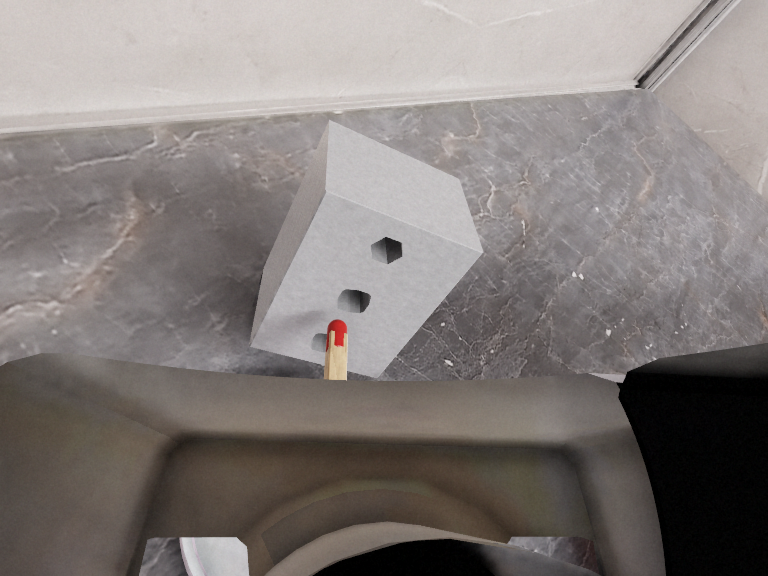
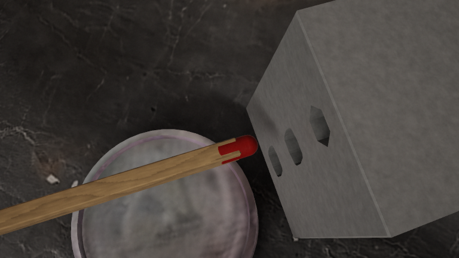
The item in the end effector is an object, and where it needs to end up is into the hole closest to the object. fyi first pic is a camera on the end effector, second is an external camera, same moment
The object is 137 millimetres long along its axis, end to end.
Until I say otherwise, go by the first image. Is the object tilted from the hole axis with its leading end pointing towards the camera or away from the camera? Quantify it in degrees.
Towards, 1°

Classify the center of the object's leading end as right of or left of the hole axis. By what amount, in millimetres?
Left, 5.9 mm

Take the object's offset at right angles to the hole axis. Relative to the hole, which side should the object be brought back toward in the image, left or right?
Right
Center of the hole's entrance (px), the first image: (353, 301)
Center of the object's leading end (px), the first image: (337, 321)
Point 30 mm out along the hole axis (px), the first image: (354, 365)
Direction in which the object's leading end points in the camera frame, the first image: [-0.04, -0.71, 0.71]
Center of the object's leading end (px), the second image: (257, 142)
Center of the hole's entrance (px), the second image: (293, 146)
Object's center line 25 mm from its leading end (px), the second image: (186, 164)
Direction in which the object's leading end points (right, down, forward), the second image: [0.94, -0.29, 0.17]
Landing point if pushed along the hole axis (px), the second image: (285, 133)
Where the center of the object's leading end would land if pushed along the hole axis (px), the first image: (338, 300)

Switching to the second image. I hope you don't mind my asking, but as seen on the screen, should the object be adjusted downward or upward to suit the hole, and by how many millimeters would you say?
Downward, 5.2 mm

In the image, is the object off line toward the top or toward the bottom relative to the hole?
Toward the top
